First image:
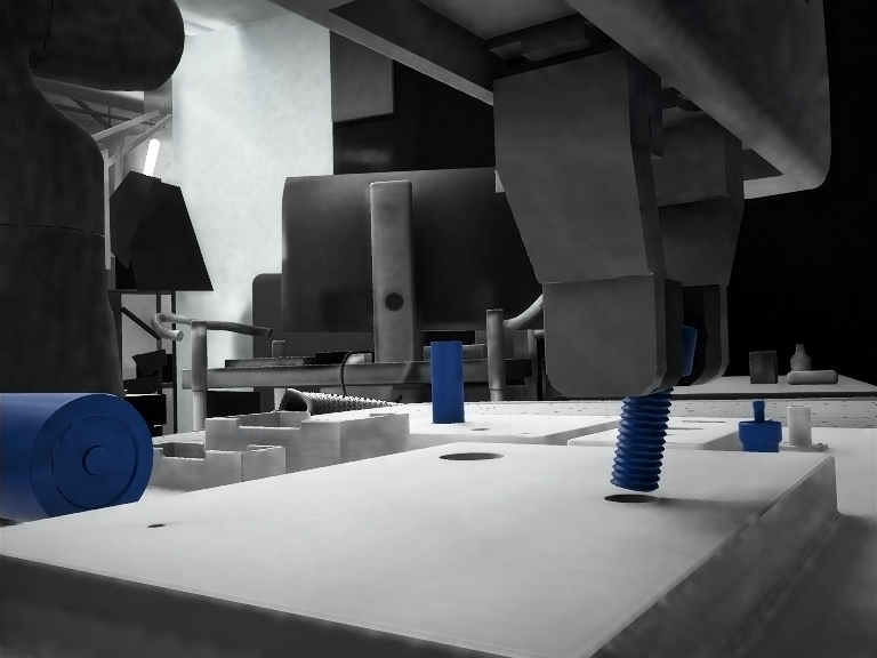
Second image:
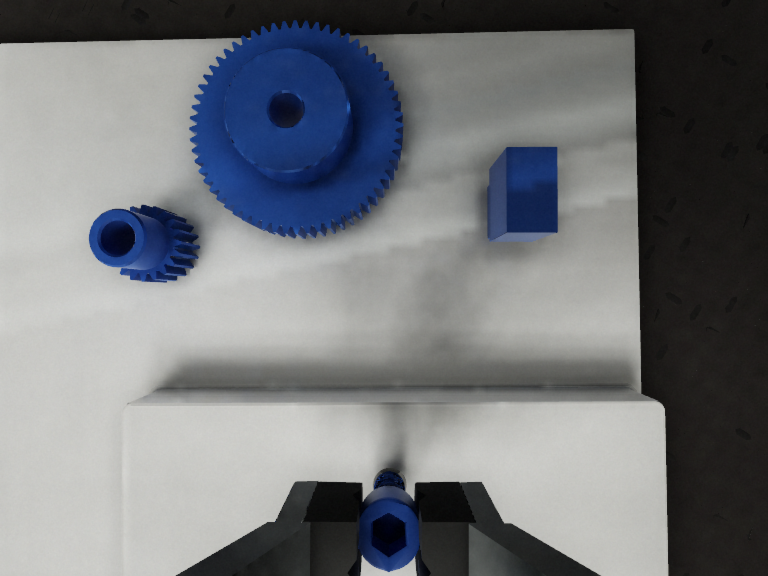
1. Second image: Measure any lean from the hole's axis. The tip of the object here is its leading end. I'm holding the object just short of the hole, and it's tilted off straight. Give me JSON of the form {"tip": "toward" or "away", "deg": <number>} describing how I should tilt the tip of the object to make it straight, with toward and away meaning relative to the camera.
{"tip": "toward", "deg": 11.3}
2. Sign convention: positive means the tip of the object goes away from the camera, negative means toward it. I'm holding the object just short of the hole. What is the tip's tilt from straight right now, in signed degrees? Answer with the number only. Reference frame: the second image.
11.3
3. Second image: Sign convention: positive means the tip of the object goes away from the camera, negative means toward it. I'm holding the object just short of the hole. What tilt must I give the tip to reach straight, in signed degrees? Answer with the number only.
-11.3
